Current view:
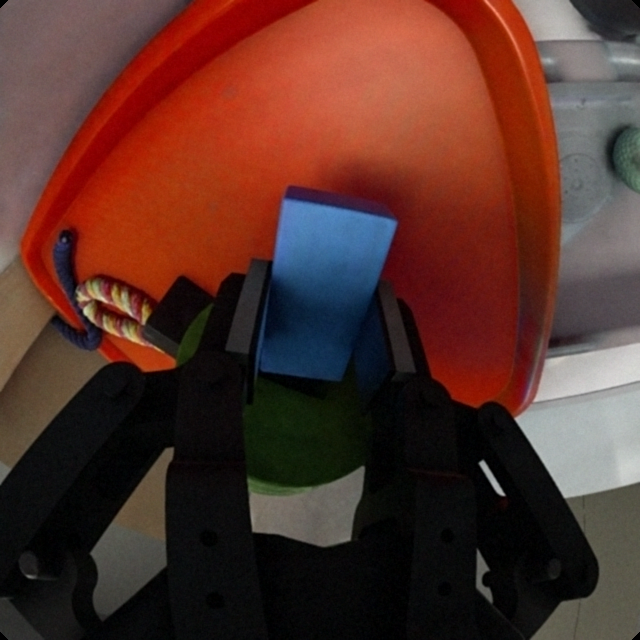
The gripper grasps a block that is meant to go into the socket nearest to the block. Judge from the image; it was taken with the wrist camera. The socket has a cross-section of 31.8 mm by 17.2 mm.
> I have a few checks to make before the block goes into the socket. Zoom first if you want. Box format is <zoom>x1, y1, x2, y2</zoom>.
<zoom>210, 160, 500, 450</zoom>
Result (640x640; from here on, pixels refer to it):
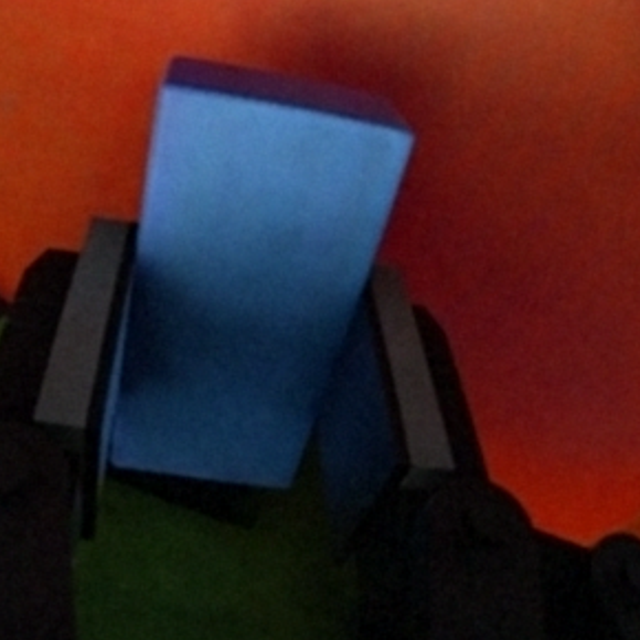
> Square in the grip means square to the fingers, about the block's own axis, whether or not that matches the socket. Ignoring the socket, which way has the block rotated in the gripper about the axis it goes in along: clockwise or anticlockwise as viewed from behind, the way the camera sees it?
clockwise
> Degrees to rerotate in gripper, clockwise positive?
-2°
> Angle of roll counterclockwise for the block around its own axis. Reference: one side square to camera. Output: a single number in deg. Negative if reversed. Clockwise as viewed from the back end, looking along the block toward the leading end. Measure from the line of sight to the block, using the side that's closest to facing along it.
7
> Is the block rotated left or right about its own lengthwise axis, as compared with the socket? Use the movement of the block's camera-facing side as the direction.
Right
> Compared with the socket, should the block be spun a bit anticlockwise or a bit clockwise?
clockwise
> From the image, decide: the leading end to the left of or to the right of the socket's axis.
Right
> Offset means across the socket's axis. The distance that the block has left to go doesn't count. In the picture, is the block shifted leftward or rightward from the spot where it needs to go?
It's shifted rightward.
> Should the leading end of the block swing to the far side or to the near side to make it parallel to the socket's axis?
Far side
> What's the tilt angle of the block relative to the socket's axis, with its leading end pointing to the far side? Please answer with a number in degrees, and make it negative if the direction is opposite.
-13
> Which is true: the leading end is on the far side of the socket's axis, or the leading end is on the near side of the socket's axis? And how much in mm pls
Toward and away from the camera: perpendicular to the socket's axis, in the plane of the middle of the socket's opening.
1.8 mm to the near side
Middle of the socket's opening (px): (182, 461)
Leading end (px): (201, 448)
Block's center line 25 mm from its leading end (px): (229, 328)
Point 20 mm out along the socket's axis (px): (208, 402)
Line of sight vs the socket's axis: 30°
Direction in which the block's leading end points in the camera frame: [-0.20, 0.78, 0.59]
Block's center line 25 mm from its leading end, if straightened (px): (242, 361)
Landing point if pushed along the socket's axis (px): (189, 473)
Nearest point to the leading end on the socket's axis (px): (194, 435)
